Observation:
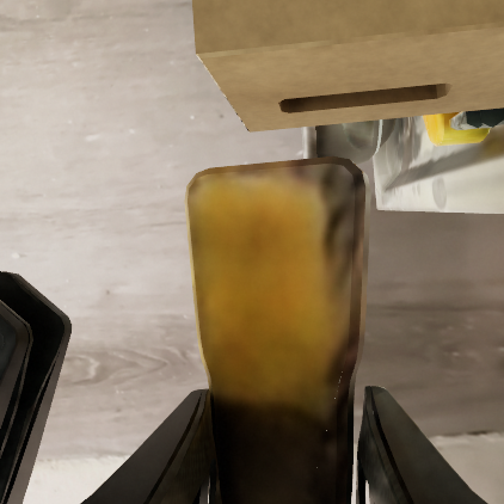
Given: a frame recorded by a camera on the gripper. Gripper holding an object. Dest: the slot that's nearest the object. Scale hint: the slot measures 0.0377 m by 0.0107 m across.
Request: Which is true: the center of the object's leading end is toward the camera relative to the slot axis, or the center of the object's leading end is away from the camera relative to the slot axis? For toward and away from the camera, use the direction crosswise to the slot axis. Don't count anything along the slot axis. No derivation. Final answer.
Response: Toward
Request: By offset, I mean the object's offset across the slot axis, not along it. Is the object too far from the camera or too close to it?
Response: Too close to the camera, by 19.1 mm.
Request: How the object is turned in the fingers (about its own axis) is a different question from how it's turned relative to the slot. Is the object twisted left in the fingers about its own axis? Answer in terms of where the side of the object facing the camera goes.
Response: Yes
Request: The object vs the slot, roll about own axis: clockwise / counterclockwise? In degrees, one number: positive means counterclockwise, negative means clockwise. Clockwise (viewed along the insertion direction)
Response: 14
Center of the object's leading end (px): (273, 163)
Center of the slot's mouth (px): (364, 98)
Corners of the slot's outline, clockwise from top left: (277, 99), (454, 82), (444, 97), (282, 113)
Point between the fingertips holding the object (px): (284, 419)
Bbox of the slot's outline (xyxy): [277, 82, 454, 113]
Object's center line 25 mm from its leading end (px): (278, 299)
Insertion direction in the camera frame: [-0.08, -0.99, 0.08]
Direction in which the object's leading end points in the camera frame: [-0.04, -1.00, 0.07]
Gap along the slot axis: 1.65 cm
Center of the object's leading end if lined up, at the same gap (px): (370, 171)
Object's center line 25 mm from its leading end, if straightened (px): (283, 298)
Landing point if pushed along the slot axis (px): (266, 77)
